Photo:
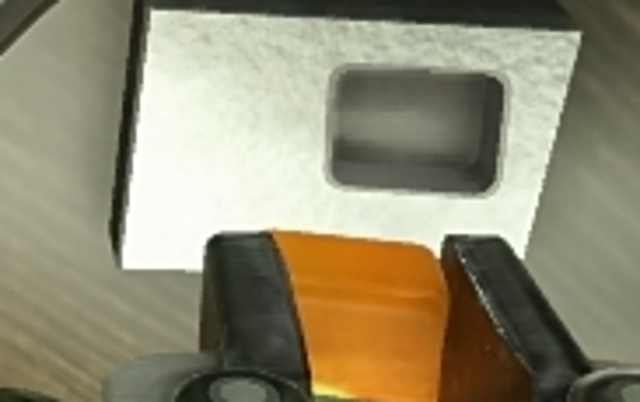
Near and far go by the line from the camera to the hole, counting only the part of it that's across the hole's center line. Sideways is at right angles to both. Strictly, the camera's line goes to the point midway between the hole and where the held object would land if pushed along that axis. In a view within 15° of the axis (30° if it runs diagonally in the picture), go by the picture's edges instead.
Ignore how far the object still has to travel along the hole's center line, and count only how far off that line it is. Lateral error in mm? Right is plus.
-17 mm
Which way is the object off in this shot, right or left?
It's off to the left.
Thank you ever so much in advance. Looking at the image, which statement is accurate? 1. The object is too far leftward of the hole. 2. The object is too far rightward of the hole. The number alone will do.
1
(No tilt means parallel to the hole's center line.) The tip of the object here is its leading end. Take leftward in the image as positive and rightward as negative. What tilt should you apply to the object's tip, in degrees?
9°
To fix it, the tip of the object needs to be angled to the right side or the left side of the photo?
It needs to be angled to the left side.
